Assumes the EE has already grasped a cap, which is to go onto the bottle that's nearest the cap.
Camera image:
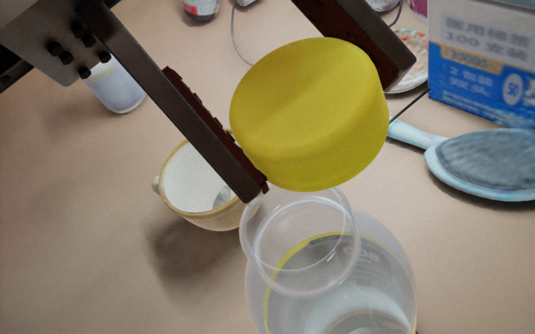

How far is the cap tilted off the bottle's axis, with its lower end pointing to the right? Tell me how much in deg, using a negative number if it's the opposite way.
5
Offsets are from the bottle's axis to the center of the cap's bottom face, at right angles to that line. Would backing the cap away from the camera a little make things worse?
Yes
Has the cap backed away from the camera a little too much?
Yes
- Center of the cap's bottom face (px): (316, 129)
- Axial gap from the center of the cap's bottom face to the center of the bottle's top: 26.9 mm
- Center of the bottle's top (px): (293, 222)
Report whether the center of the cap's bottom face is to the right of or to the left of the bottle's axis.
Right
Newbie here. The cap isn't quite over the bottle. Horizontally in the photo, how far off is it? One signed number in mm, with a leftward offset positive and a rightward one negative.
-16.8 mm
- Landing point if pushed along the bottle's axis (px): (332, 179)
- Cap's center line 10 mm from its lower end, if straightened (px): (308, 106)
